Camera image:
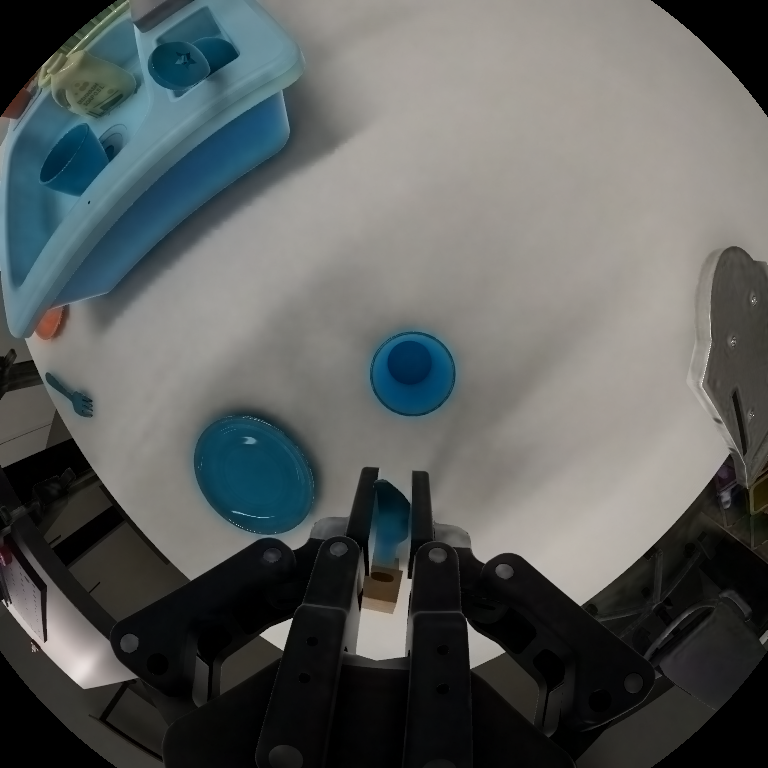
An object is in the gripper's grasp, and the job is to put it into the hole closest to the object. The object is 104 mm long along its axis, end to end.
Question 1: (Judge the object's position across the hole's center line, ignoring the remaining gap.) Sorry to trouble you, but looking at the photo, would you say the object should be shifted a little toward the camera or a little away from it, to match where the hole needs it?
toward
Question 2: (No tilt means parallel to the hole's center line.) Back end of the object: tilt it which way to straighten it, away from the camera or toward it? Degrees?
Away from the camera, 2.8°
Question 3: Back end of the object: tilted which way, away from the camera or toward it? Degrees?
Toward the camera, 2.8°
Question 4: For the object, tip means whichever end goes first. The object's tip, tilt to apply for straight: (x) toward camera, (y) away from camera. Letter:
x
